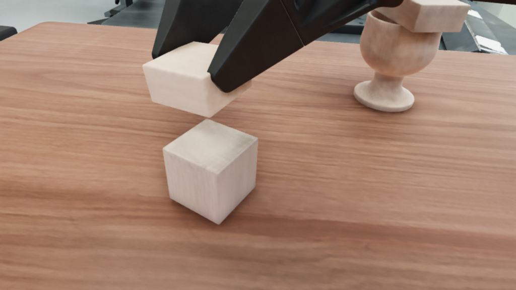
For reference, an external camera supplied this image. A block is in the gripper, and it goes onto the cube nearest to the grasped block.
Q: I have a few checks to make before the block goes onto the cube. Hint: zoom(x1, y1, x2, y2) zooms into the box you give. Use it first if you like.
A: zoom(130, 30, 320, 220)
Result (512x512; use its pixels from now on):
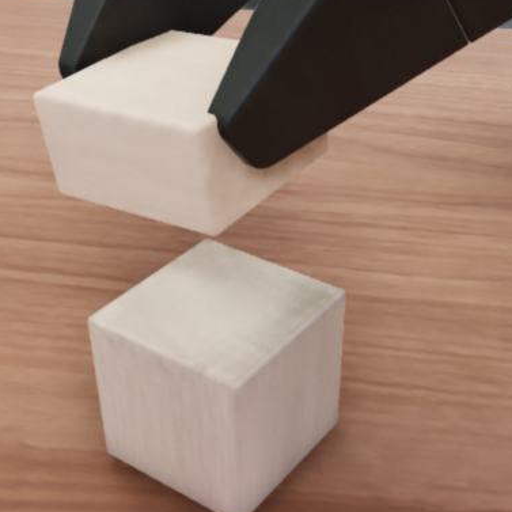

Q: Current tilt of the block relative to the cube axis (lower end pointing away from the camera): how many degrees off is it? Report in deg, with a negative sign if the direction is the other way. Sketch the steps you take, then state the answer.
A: Lower end at [197, 172]
10 mm back along its center line: [186, 108]
If it were straight, that would be at [193, 108]
The difference has a component of 0.6 px further from the camera
At about 2.9 px/mm, that's 0.6 / 2.9 = 0.2 mm
Its tail end leans asin(0.2 / 10) = 1° that way, so its lower end points nearer to the camera
=> -1

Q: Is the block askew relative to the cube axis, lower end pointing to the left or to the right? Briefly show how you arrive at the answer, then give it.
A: Lower end at [197, 172]
10 mm back along its center line: [186, 108]
If it were straight, that would be at [193, 108]
The difference has a component of 7.2 px to the left
At about 7.17 px/mm, that's 7.2 / 7.17 = 1.0 mm
Its tail end leans asin(1.0 / 10) = 6° that way, so its lower end points to the right
=> Right

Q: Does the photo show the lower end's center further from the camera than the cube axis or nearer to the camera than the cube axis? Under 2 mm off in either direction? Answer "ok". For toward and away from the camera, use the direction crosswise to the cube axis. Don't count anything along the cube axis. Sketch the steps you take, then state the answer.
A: Lower end at [197, 172], cube at [220, 302]
Gap along the axis ≈ 19.3 mm
Pushed straight on, it lands at [204, 280]
Its miss has a component of 22.6 px further from the camera
Scale that way ≈ 3.62 px/mm
Offset = 22.6 / 3.62 = 6.2 mm
=> Further

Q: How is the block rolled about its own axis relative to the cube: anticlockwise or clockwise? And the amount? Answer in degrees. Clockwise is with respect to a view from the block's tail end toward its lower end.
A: Anticlockwise, 1 degree

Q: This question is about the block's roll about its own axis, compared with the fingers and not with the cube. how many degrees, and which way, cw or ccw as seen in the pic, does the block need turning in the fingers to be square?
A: 10° cw

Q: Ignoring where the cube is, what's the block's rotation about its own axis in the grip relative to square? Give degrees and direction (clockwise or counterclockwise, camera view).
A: 10° counterclockwise
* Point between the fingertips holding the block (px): [165, 127]
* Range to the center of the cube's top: 14.3 cm
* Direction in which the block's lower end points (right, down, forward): [0.06, 0.81, 0.58]
